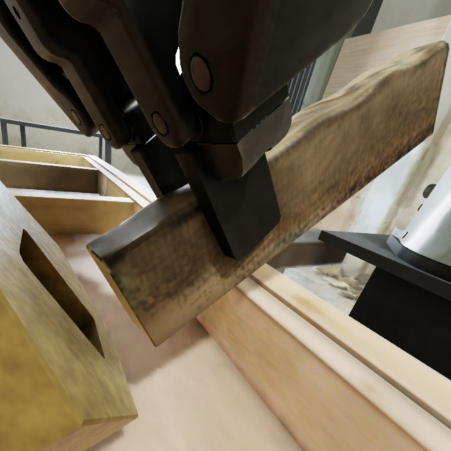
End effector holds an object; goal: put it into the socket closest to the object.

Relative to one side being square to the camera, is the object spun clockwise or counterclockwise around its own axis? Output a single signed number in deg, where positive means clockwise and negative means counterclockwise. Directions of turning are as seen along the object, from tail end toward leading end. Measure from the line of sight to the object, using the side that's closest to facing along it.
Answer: -33

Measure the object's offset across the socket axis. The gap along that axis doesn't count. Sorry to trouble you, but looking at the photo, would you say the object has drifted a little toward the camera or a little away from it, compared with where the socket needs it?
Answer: away

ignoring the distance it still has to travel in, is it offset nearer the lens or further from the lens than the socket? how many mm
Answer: further from the lens, 8.5 mm

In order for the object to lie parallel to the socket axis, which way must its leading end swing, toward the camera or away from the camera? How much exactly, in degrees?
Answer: Away, 8 deg

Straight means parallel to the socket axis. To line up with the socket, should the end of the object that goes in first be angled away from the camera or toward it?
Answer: away

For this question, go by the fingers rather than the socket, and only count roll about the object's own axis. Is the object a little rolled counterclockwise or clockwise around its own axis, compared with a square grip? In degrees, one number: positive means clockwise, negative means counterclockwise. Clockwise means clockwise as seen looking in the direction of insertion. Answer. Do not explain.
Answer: 3

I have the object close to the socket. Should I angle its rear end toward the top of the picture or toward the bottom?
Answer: Bottom
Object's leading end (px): x=120, y=298
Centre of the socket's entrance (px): x=65, y=295
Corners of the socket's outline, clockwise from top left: x=23, y=226, x=94, y=319, x=105, y=360, x=17, y=256
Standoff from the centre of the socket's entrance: 1.24 cm
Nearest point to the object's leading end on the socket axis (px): x=104, y=273
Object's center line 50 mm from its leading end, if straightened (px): x=251, y=223
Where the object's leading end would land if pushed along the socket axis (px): x=86, y=317
